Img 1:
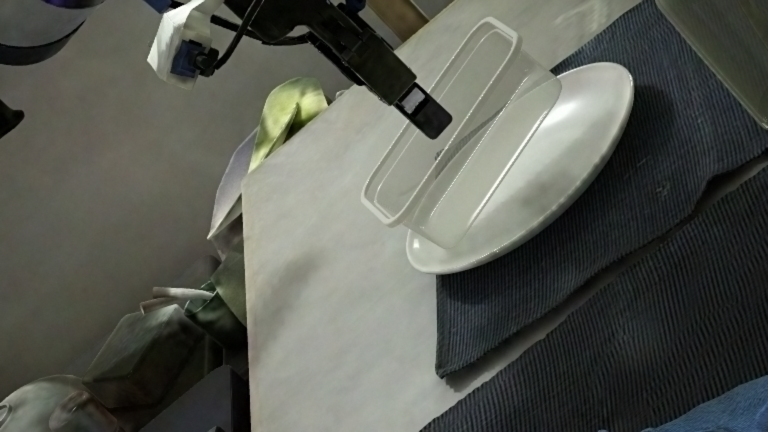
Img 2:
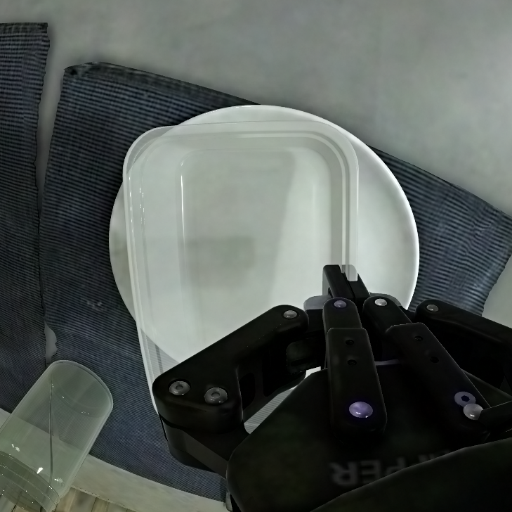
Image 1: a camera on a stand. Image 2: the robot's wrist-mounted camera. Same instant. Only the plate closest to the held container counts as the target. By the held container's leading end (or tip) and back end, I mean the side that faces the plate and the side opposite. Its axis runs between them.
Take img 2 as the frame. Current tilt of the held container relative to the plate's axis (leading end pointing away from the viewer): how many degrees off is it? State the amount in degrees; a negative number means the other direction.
+11

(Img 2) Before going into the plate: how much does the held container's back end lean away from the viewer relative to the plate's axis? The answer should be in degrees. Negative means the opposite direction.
-11

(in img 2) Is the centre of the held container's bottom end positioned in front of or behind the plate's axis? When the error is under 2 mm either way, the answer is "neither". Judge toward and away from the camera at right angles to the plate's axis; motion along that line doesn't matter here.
in front

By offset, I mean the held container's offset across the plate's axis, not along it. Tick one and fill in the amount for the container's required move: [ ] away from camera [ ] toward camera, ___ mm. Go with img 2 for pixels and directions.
Away from camera, 8.2 mm
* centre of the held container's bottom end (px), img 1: [495, 157]
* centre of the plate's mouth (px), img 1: [517, 164]
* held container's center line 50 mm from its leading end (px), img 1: [437, 117]
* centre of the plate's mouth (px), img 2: [257, 275]
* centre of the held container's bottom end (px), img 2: [256, 275]
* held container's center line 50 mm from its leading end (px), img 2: [241, 307]
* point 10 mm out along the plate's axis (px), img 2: [255, 283]
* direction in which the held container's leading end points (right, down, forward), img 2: [0.08, -0.24, 0.97]
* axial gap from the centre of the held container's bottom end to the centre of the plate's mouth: 14.7 mm
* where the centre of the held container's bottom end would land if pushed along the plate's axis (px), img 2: [259, 263]
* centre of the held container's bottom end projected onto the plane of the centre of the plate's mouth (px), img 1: [508, 172]
